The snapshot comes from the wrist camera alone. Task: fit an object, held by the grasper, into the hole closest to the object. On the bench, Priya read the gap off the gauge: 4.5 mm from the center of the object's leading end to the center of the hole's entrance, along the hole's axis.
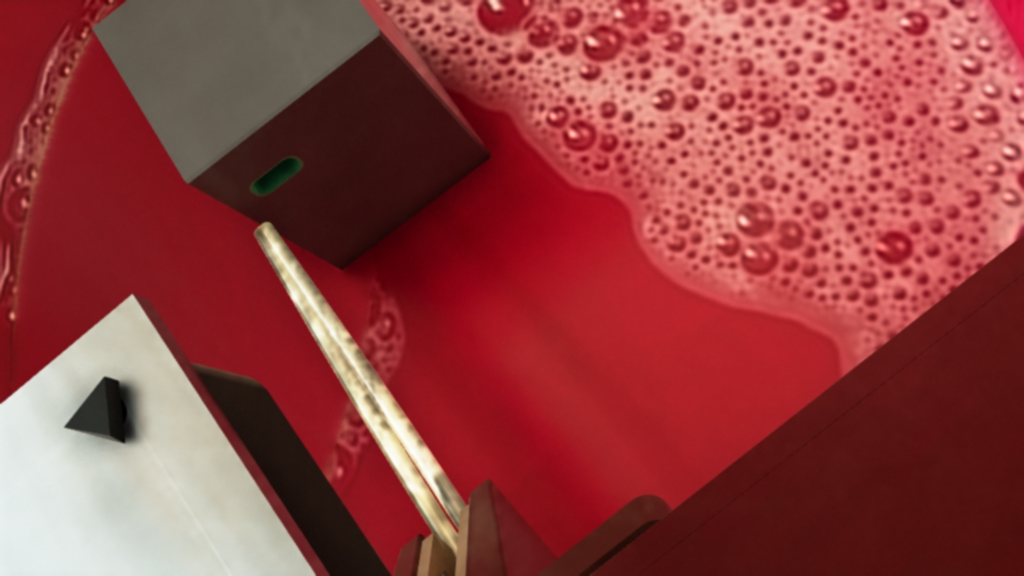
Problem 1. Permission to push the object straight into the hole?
Not yet. Swing the object's tail end 7° away from the viewer, pivoting on its leading end. Shift the object 6.2 mm to the right and 3.0 mm toward the viewer. Then guide it straight in.
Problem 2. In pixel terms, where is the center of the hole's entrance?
(276, 176)
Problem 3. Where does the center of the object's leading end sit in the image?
(261, 226)
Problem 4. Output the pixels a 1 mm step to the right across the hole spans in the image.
6.5
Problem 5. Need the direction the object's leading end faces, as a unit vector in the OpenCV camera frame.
[-0.54, -0.72, 0.43]
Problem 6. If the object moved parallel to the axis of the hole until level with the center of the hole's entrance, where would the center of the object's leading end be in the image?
(247, 205)
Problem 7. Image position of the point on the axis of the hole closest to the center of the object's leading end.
(290, 198)
